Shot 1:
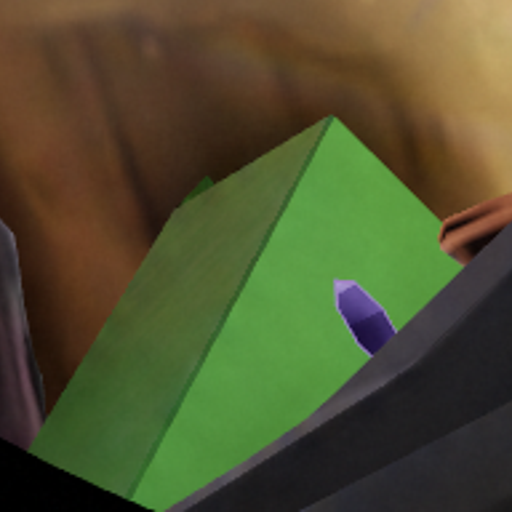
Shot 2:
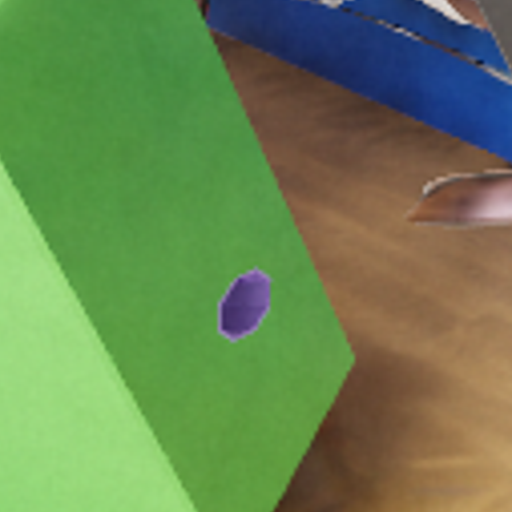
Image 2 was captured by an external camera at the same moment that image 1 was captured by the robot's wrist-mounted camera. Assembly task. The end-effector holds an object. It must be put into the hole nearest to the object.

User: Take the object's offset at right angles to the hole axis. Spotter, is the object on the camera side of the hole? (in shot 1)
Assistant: Yes

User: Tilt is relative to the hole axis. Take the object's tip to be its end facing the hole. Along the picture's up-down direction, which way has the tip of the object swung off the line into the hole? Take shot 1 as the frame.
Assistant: Upward

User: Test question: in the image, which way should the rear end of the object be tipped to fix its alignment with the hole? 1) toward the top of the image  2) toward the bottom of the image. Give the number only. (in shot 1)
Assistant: 1

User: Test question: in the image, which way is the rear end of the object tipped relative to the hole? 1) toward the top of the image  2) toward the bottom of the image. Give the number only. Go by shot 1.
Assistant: 2
